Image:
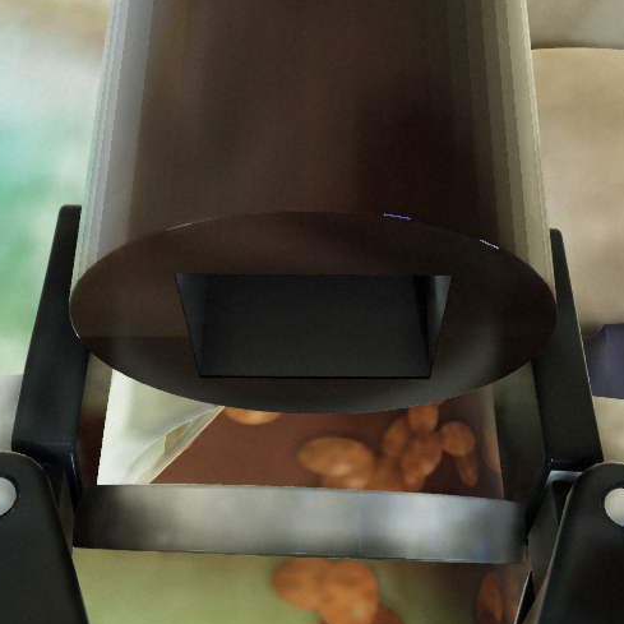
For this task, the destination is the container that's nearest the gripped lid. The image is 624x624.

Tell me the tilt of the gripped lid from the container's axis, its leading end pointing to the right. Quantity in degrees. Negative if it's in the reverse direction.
2

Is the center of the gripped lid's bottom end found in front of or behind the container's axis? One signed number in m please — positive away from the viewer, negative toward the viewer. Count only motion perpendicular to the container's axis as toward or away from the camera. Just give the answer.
0.0265

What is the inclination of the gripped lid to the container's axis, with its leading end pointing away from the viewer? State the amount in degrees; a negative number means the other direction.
-14

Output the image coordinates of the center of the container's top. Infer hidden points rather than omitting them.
(315, 331)

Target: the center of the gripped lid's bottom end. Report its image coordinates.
(302, 497)

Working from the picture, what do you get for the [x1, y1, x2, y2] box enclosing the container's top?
[67, 210, 558, 415]

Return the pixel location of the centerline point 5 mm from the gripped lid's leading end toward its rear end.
(300, 538)

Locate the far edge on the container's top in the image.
(312, 415)

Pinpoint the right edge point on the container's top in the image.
(555, 334)

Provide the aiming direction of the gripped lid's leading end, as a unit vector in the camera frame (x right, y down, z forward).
[0.03, -0.96, 0.29]

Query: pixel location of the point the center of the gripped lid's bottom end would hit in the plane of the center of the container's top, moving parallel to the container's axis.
(304, 413)

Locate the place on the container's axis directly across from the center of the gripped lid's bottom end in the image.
(313, 428)
